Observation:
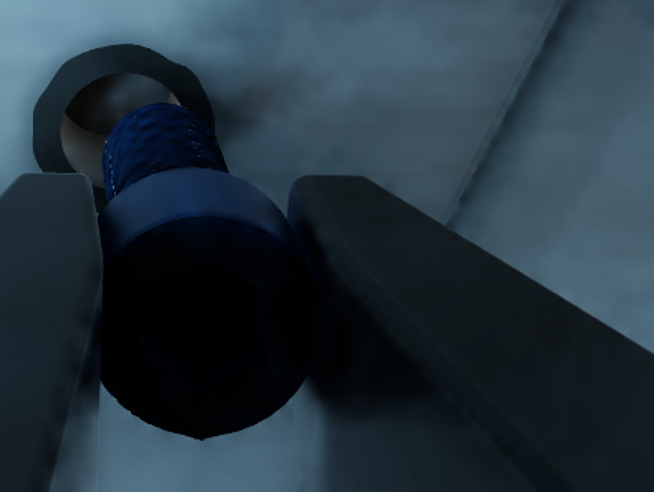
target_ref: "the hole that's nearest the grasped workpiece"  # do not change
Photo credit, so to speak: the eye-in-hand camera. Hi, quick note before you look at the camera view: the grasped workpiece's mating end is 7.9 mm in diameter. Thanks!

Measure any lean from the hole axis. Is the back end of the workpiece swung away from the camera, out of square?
No
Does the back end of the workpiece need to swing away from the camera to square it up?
Yes
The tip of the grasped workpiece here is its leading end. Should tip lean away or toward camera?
toward
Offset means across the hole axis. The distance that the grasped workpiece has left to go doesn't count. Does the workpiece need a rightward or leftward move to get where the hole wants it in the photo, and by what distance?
Leftward, 2 mm
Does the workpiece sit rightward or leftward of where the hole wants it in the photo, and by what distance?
Rightward, 2 mm
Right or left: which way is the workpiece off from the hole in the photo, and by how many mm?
Right, 2 mm
